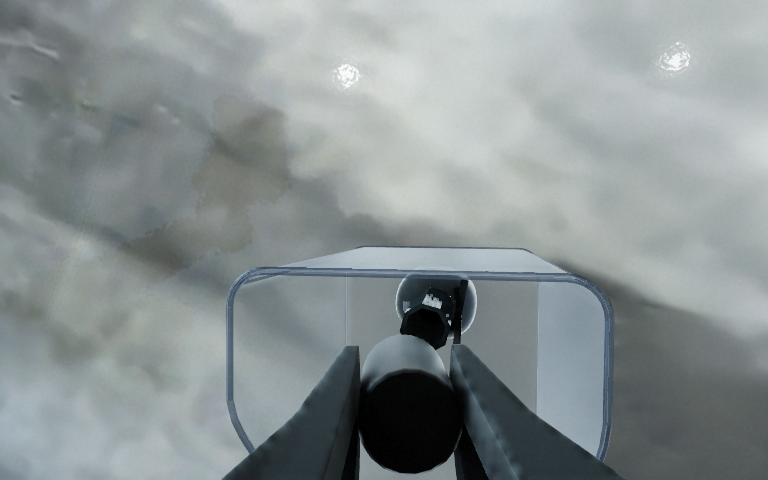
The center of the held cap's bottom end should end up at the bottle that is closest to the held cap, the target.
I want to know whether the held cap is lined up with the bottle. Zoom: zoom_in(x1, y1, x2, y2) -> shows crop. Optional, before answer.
zoom_in(260, 240, 500, 480)
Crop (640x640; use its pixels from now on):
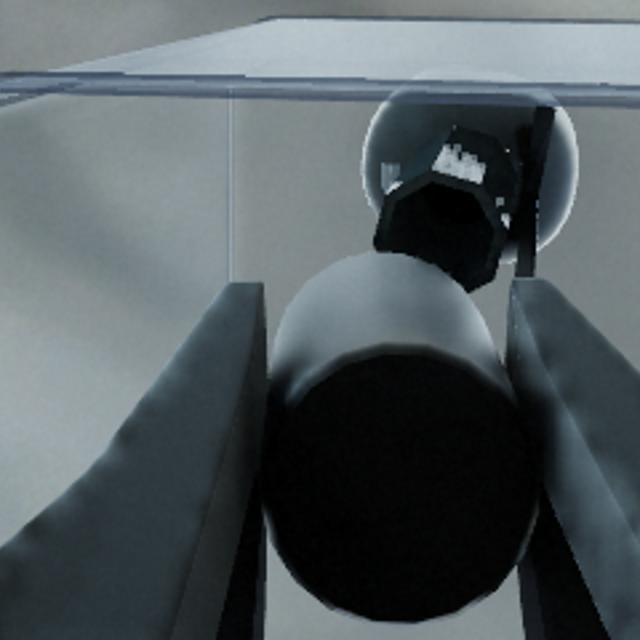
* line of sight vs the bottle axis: 12°
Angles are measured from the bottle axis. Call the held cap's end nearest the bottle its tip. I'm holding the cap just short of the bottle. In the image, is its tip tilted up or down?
Down
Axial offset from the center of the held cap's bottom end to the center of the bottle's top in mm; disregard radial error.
Can't tell exactly from nearly end-on: about 27 to 45 mm. A look from the side would settle it.
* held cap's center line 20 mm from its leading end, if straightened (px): (350, 427)
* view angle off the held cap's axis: 11°
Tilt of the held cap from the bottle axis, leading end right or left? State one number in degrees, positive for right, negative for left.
-9
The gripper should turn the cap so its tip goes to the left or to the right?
So the tip goes to the right.
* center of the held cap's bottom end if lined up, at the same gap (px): (409, 303)
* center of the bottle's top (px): (439, 236)
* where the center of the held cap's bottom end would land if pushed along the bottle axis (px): (416, 282)
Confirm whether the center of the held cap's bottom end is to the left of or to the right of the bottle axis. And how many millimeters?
3 mm left
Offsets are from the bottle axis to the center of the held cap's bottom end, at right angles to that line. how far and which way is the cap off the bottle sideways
3 mm left
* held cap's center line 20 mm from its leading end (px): (388, 405)
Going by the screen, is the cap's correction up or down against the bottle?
The correction is up on the screen.
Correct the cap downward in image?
No
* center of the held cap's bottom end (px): (381, 358)
